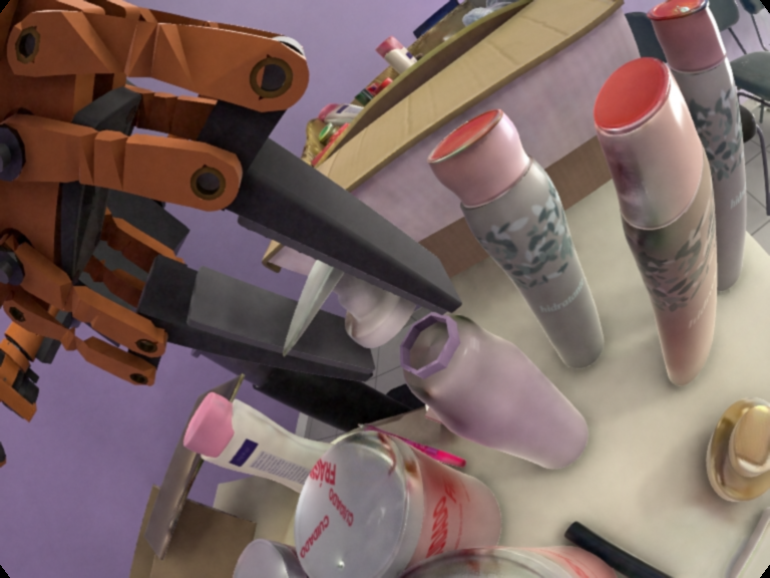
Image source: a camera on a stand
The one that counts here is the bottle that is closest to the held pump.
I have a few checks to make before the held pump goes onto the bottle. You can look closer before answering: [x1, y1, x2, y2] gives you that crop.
[280, 210, 520, 450]
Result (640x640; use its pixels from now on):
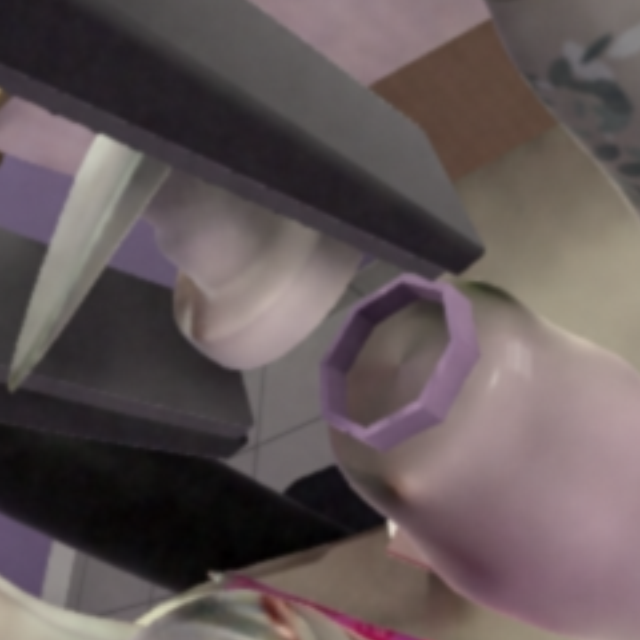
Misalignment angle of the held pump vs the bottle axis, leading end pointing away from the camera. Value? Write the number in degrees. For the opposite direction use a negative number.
-1.5
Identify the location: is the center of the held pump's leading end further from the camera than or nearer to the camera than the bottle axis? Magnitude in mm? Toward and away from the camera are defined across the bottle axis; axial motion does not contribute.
nearer, 0.2 mm
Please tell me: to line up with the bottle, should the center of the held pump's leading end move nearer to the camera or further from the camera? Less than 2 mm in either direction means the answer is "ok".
ok
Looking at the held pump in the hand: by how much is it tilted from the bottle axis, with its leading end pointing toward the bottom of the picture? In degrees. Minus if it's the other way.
-2.8
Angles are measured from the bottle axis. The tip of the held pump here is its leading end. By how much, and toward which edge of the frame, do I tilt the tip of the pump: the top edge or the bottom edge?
2.8° toward the bottom edge
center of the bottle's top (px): (383, 351)
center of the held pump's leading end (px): (289, 264)
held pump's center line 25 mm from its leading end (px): (133, 156)
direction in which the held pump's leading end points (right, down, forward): [0.73, 0.52, 0.45]
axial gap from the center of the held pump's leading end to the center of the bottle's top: 21.2 mm
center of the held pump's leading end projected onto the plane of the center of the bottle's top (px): (391, 342)
